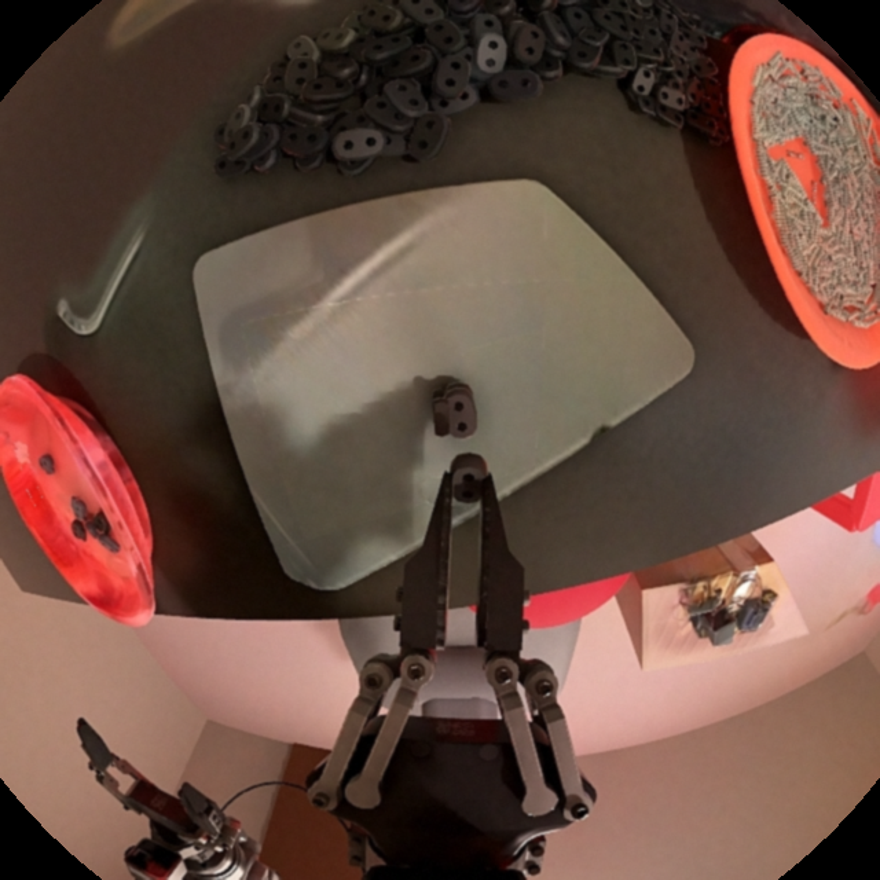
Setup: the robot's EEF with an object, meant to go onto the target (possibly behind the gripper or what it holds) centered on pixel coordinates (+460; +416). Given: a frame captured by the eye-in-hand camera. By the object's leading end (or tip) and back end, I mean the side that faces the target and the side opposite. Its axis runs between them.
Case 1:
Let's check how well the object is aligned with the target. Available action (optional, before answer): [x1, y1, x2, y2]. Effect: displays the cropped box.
[400, 360, 590, 550]
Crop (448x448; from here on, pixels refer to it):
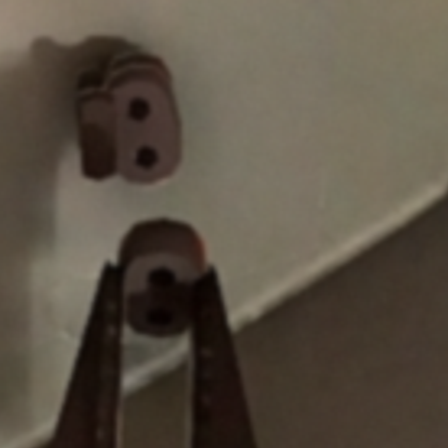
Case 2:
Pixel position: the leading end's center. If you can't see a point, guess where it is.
[161, 262]
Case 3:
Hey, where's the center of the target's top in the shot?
[142, 133]
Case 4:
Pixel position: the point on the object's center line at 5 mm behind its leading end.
[160, 286]
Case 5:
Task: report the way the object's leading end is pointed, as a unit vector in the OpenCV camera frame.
[0.07, -0.67, 0.74]
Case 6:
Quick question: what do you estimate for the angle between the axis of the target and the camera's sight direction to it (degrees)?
20 deg
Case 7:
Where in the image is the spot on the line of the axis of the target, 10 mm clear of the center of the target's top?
[141, 153]
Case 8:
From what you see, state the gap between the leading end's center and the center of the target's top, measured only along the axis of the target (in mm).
25 mm
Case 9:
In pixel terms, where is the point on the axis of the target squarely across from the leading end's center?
[140, 190]
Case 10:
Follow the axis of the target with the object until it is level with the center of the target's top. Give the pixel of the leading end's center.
[160, 196]
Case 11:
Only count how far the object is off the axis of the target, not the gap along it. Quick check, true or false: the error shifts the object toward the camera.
False
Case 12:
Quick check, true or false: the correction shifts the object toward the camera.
True
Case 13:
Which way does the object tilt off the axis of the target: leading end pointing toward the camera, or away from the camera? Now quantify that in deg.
Toward, 19 deg
